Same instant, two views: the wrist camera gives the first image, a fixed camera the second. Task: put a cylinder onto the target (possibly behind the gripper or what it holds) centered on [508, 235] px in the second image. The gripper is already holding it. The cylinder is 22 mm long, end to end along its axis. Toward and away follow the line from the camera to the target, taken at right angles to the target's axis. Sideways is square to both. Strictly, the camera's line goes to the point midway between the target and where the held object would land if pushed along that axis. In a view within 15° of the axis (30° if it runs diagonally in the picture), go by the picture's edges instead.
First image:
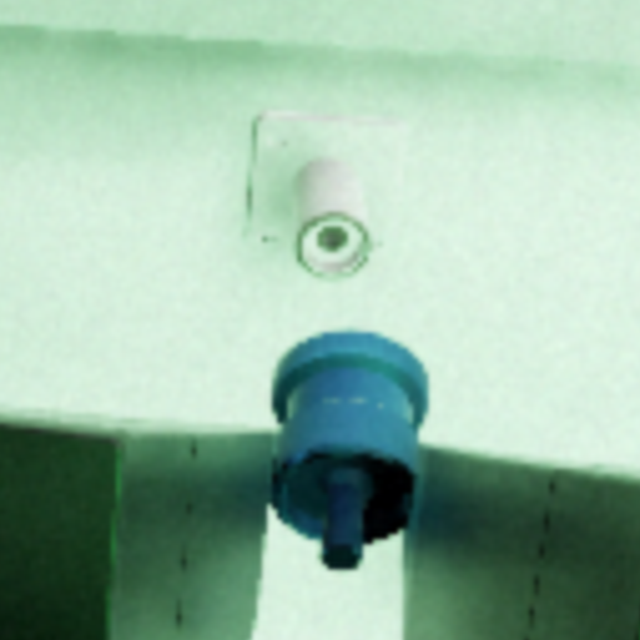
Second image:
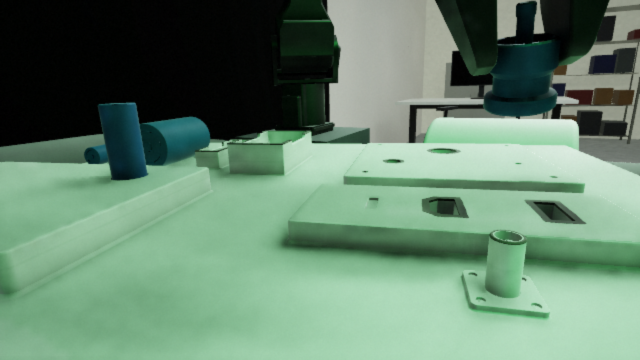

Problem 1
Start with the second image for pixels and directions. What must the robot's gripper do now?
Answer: Tilt the cylinder's rear end 14° further from the camera, pivoting on its leading end. Move the cylinder 0.9 mm to the right and 1.7 mm nearer to the camera. Then slide it straight on.
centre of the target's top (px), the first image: (333, 248)
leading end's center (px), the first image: (350, 382)
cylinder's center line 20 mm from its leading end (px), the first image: (342, 543)
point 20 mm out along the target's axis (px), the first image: (345, 338)
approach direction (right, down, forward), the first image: [-0.05, -0.34, 0.94]
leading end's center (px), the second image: (518, 107)
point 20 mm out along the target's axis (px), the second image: (516, 157)
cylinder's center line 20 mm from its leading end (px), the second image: (526, 13)
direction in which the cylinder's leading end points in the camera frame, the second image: [0.16, 0.88, 0.45]
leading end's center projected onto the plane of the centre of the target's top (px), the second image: (504, 232)
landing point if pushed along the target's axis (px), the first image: (331, 232)
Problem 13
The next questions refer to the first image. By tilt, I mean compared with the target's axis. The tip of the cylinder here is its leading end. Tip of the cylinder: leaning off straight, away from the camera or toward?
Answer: Toward
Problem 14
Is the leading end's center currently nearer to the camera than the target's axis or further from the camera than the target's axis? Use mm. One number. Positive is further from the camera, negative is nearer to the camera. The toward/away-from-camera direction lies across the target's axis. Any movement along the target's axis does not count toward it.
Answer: -1.9
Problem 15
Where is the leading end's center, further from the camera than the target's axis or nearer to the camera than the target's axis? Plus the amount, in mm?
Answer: nearer, 1.9 mm
